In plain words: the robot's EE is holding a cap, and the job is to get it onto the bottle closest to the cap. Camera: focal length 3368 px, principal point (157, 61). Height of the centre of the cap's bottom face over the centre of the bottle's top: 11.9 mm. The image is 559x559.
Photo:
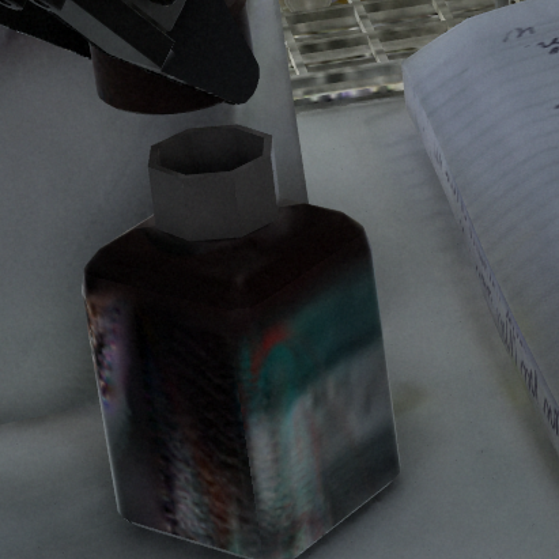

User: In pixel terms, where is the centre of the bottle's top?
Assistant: (211, 151)

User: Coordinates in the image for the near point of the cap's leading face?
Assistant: (180, 115)

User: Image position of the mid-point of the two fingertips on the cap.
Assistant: (196, 73)

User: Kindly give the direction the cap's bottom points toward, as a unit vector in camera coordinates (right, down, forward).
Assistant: [0.12, 0.92, 0.38]

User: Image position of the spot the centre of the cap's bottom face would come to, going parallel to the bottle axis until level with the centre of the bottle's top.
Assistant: (185, 147)

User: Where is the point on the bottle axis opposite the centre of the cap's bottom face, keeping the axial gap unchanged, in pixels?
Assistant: (203, 86)

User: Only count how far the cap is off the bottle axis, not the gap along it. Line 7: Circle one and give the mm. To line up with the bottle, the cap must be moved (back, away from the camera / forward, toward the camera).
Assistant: Forward, toward the camera, 2.8 mm

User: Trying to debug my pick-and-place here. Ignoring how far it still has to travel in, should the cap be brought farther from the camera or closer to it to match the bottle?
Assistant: Closer
